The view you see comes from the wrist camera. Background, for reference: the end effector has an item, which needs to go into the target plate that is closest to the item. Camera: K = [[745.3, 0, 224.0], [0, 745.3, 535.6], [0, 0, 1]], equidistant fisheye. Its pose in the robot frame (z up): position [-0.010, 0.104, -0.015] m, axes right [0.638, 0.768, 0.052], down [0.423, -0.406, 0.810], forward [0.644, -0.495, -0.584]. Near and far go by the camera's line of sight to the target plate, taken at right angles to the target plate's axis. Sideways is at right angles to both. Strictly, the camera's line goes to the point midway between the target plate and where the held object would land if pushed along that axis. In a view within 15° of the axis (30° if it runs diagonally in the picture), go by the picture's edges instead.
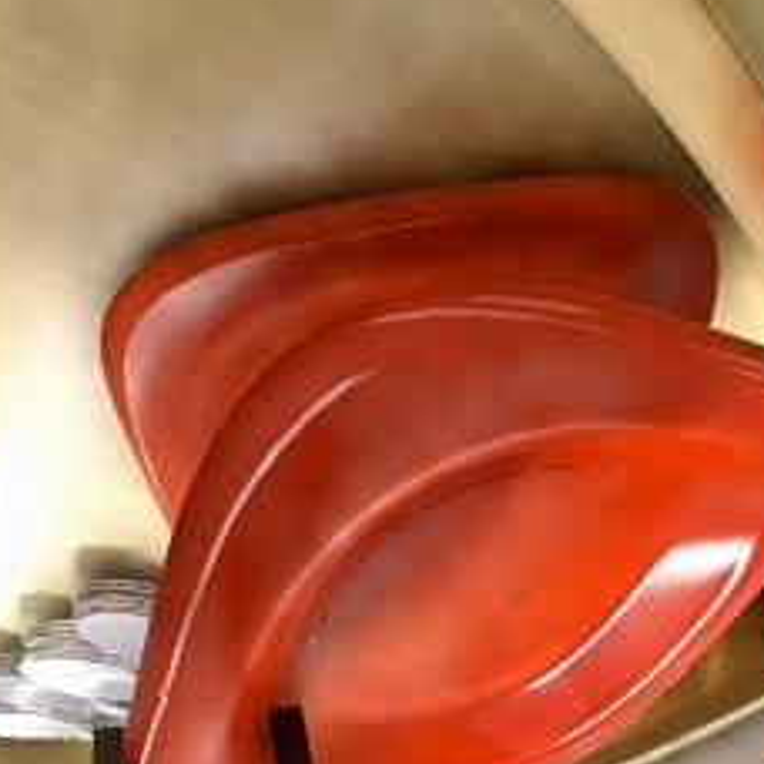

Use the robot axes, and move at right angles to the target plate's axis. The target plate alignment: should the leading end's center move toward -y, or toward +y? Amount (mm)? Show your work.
Move to the right ≈ -2.6 mm, along [0.27, 0.96, 0.00]
Move further from the camera ≈ 17.9 mm, along [0.96, -0.27, 0.00]
y: -2.6 × 0.96 + 17.9 × -0.27 = -7.3 mm
So: -y, 7.3 mm
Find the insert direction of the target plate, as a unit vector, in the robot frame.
[0.00, 0.00, -1.00]
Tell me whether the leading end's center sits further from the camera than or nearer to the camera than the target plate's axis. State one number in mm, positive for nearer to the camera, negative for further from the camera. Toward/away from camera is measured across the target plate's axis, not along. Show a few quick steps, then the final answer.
Leading end at [487, 605], target plate at [434, 458]
Gap along the axis ≈ 56.3 mm
Pushed straight in, it lands at [431, 413]
Its miss has a component of 44.1 px nearer to the camera
Scale that way ≈ 2.47 px/mm
Offset = 44.1 / 2.47 = 17.9 mm
So: +17.9
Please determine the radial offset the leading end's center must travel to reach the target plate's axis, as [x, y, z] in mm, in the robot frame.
[16.5, -7.4, 0.0]
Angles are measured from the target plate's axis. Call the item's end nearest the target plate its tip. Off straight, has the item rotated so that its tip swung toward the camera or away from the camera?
Away from the camera
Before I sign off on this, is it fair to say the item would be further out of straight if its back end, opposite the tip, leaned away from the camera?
No
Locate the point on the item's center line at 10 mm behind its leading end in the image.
[507, 642]
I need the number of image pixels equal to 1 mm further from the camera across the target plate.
2.3
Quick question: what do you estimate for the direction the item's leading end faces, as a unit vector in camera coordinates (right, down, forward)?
[-0.22, -0.72, 0.66]
